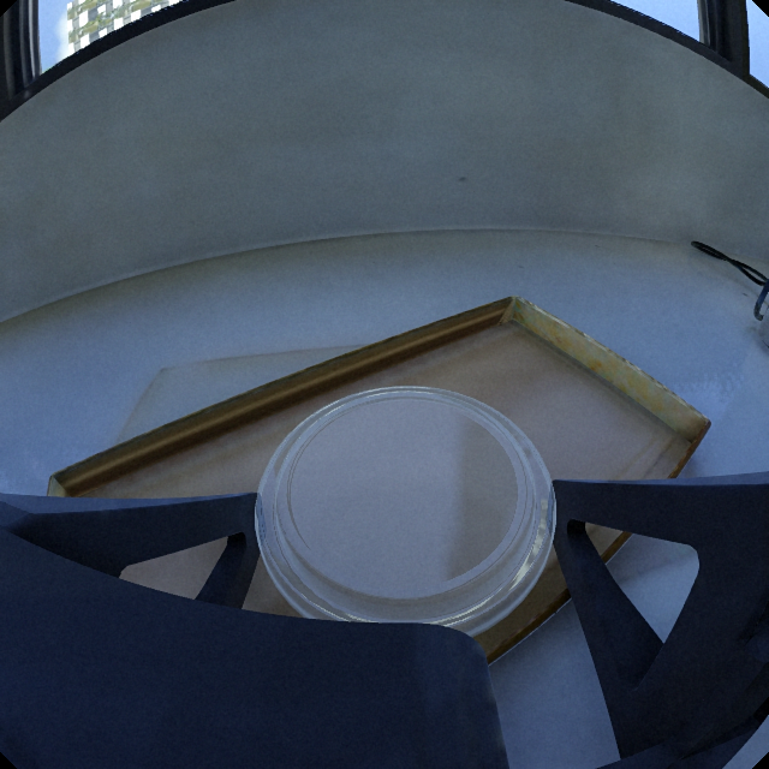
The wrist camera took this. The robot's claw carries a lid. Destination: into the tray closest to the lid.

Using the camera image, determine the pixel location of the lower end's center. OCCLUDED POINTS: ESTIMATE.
[405, 498]

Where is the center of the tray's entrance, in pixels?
[375, 475]

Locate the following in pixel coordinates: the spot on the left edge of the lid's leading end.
[257, 506]

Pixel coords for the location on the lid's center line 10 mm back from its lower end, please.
[404, 479]

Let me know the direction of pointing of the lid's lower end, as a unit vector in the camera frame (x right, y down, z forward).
[0.05, 0.76, 0.65]

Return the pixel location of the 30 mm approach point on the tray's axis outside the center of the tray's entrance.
[366, 410]

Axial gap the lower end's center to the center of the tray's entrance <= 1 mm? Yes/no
no

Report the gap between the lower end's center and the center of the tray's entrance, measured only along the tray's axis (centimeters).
0.78 cm

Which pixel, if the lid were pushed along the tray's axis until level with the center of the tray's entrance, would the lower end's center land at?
[405, 511]

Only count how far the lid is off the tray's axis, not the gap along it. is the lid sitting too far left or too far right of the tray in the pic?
too far right

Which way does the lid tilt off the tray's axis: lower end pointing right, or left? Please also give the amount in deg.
left, 1°

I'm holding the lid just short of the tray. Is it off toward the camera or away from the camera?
It's off toward the camera.

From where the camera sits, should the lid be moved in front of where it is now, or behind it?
behind
